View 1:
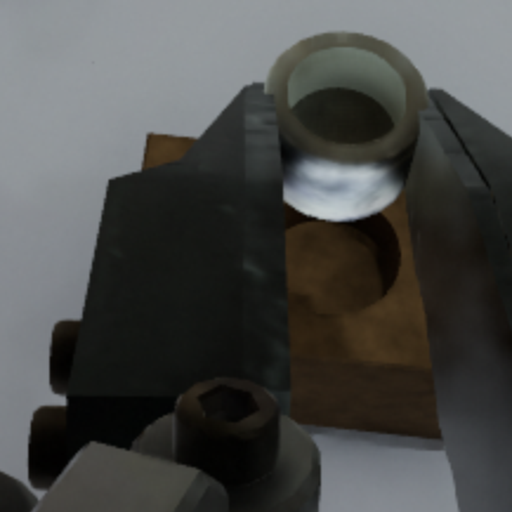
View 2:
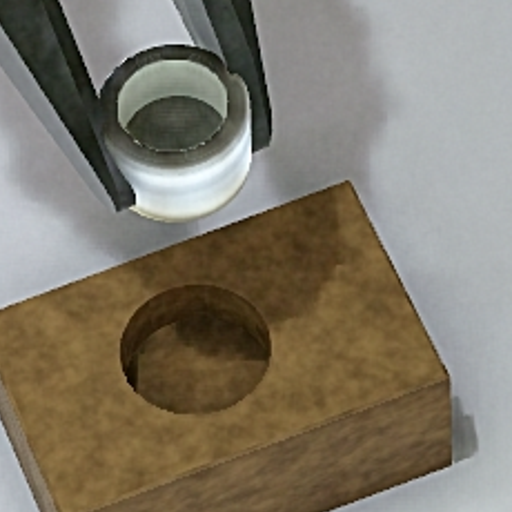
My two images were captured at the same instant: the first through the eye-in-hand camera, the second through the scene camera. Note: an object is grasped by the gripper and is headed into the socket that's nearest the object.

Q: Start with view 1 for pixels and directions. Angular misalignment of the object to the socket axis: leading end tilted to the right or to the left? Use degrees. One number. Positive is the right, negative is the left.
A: 0.7

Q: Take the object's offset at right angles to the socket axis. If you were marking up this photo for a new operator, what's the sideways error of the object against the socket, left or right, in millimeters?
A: Left, 2 mm

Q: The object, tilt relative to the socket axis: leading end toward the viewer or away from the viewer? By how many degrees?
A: toward, 0.7 degrees

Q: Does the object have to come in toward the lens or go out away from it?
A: out
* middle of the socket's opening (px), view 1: [331, 251]
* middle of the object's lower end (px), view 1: [334, 164]
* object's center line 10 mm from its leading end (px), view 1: [345, 104]
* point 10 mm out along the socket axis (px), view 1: [341, 207]
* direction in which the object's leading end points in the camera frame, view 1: [-0.06, 0.54, 0.84]
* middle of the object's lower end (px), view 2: [178, 168]
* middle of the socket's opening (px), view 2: [195, 349]
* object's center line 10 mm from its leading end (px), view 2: [173, 114]
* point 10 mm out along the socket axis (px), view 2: [189, 300]
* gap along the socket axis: 27 mm
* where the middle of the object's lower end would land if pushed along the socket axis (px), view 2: [195, 304]
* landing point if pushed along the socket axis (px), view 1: [310, 288]

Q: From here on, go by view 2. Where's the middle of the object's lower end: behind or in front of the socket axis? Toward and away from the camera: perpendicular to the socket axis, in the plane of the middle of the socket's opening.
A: behind

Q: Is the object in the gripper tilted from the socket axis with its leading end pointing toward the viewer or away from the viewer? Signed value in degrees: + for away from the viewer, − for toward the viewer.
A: 0.6

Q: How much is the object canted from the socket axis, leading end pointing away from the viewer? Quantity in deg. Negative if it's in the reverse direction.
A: 0.6
